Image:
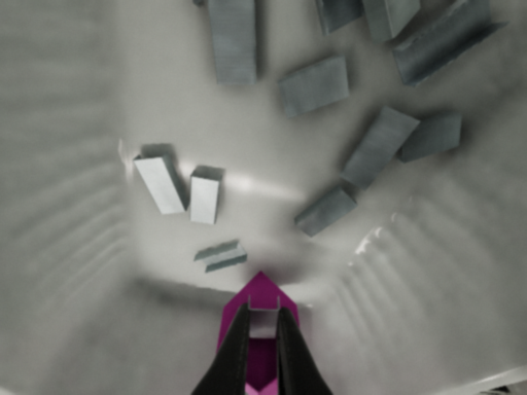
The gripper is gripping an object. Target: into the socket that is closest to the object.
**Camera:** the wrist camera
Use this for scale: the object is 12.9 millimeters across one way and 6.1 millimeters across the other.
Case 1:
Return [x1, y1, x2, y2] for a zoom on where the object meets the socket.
[210, 270, 320, 380]
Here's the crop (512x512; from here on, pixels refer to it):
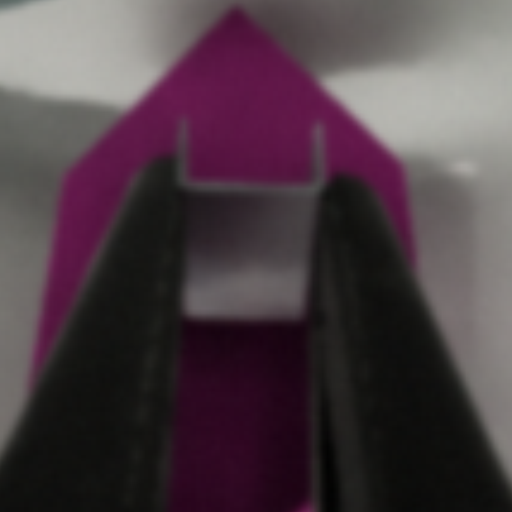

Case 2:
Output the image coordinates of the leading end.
(245, 286)

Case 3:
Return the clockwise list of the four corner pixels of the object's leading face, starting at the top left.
(187, 253), (304, 256), (306, 320), (183, 317)

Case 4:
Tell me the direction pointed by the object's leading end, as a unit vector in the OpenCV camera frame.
[-0.02, 0.81, 0.59]

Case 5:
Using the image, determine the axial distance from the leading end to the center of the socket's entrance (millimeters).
4.6 mm

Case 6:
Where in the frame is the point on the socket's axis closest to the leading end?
(225, 258)

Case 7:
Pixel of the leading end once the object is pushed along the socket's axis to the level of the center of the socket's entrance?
(248, 303)

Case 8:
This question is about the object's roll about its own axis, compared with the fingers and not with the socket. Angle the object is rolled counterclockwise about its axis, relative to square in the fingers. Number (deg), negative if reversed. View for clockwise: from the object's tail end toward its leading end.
0

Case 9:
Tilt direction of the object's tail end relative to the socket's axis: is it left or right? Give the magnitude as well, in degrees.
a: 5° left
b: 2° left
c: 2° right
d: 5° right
d

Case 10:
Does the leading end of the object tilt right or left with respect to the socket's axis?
Left

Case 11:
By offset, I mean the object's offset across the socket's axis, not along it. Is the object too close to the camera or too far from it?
Too close

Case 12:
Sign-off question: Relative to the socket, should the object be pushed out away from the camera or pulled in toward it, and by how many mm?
Out away from the camera, 3.2 mm

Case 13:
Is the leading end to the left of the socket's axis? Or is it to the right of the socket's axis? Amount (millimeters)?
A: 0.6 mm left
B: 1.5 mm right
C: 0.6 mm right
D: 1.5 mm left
B

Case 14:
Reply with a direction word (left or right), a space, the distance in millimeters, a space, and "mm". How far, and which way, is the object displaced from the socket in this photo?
right 1.5 mm
